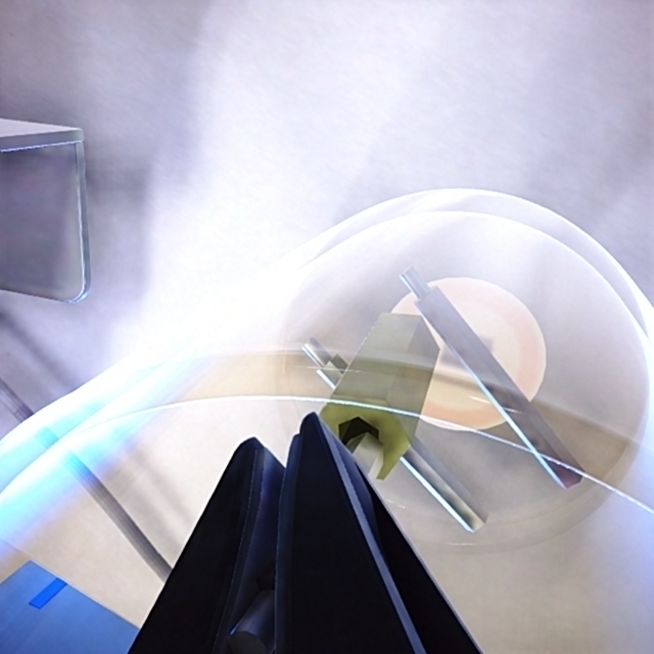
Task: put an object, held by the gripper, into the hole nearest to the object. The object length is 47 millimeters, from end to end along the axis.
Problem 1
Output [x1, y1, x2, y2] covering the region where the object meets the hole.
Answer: [330, 390, 440, 500]
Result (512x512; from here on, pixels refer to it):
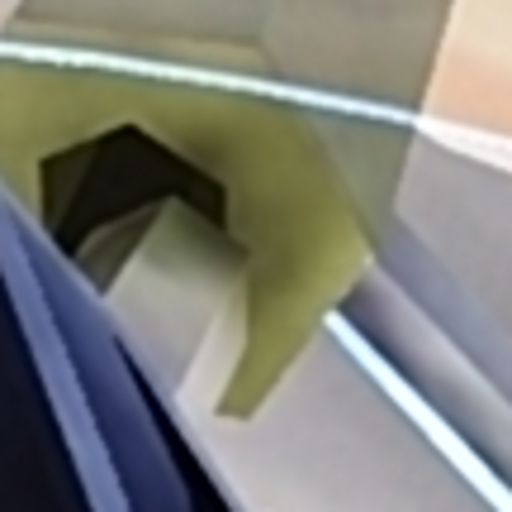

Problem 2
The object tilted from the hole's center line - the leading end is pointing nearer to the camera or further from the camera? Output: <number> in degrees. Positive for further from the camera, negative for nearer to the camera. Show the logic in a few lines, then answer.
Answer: Leading end at [169, 286]
10 mm back along its center line: [106, 392]
If it were straight, that would be at [88, 480]
The difference has a component of 79.3 px nearer to the camera
At about 30.54 px/mm, that's 79.3 / 30.54 = 2.6 mm
Its back end leans asin(2.6 / 10) = 15° that way, so its leading end points further from the camera
Final answer: 15

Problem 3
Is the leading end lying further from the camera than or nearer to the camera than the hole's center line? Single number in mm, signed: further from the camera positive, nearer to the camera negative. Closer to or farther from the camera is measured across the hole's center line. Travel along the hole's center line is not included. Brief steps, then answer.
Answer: Leading end at [169, 286], hole at [132, 223]
Gap along the axis ≈ 1.2 mm
Pushed straight in, it lands at [178, 264]
Its miss has a component of 18.5 px further from the camera
Scale that way ≈ 27.89 px/mm
Offset = 18.5 / 27.89 = 0.7 mm
Final answer: 0.7
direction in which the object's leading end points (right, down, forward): [0.23, -0.09, 0.97]
